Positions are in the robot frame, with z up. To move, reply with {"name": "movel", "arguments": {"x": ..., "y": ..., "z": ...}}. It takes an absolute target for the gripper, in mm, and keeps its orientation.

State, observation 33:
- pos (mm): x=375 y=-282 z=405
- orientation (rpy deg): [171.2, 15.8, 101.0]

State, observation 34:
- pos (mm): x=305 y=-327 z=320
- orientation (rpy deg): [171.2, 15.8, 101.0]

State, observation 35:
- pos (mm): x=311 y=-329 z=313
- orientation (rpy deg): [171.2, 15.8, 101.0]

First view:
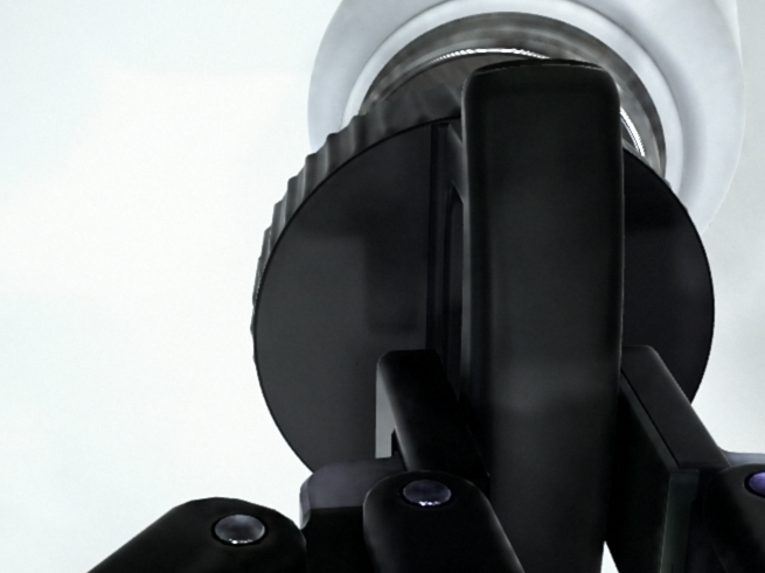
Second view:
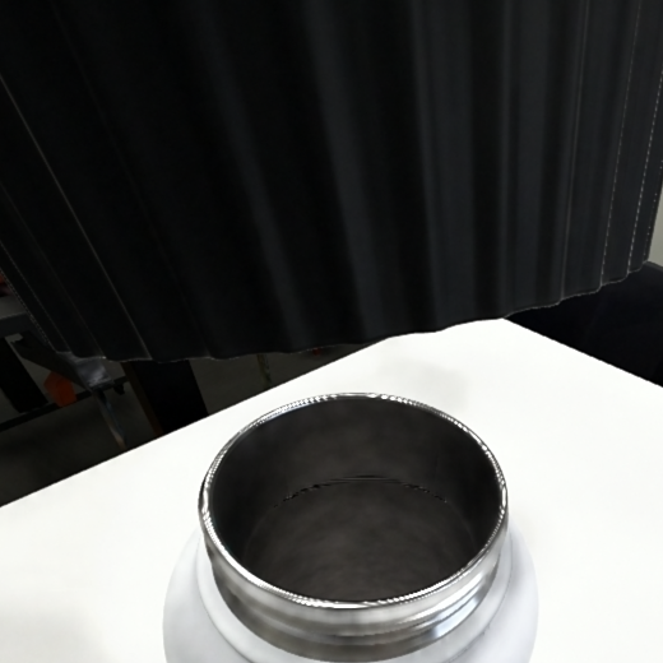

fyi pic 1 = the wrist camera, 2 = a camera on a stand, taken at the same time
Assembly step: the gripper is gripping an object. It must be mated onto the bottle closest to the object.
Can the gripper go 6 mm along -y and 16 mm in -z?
{"name": "movel", "arguments": {"x": 311, "y": -335, "z": 297}}
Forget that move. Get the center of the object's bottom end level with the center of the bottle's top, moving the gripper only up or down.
{"name": "movel", "arguments": {"x": 311, "y": -329, "z": 277}}
